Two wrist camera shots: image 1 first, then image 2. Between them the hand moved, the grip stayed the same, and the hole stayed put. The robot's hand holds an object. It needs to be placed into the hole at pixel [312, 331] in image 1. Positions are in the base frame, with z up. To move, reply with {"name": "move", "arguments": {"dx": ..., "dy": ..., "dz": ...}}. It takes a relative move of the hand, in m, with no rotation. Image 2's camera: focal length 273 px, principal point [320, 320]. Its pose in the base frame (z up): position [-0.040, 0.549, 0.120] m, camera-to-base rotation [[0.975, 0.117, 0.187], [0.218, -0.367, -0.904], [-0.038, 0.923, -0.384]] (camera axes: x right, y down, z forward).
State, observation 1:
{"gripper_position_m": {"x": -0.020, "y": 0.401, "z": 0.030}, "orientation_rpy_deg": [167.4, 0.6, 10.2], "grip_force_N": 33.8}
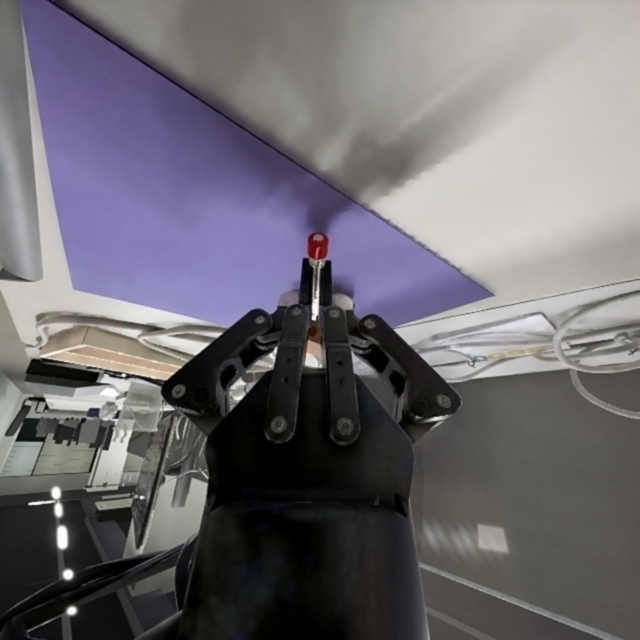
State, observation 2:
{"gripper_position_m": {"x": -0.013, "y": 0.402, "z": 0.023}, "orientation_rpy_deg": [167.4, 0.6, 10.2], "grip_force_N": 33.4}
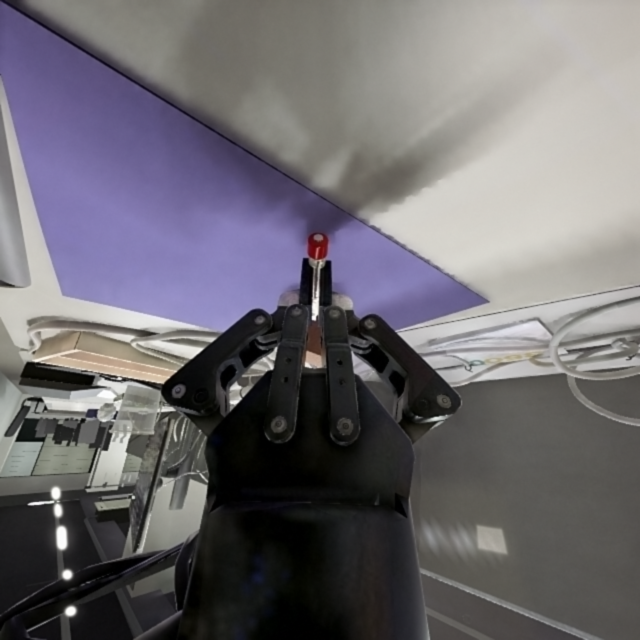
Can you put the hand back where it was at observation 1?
{"name": "move", "arguments": {"dx": -0.007, "dy": -0.001, "dz": 0.007}}
